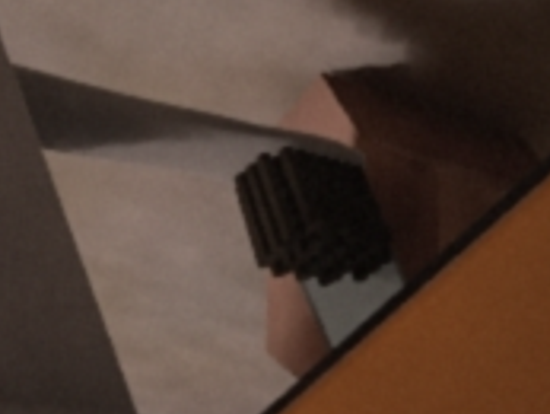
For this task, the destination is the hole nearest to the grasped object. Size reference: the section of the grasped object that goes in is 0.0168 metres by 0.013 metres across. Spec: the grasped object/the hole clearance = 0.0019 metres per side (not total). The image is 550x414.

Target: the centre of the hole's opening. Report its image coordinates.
(346, 269)

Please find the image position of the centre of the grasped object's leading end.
(365, 221)

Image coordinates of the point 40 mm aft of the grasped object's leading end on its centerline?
(141, 167)

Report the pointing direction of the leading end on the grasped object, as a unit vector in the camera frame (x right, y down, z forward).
[0.81, 0.20, 0.55]

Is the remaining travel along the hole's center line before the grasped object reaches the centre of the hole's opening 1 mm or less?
no

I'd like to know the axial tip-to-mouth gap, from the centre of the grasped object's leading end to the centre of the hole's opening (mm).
4.4 mm

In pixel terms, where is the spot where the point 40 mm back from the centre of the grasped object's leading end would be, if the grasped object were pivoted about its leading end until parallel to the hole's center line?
(124, 159)

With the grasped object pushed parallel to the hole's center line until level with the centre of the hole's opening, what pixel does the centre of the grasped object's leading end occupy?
(389, 227)

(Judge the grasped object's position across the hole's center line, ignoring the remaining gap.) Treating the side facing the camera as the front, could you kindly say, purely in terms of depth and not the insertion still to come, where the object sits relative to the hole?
In front of it

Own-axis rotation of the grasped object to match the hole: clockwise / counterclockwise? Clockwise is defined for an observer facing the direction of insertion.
counterclockwise

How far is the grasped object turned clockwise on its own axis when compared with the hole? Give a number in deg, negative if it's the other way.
6.9

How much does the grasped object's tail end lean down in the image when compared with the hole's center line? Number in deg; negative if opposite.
0.8

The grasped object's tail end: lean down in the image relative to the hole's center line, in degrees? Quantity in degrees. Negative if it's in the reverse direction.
0.8

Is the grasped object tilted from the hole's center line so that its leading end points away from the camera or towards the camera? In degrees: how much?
away, 5.7°

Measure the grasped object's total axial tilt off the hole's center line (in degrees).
5.8°
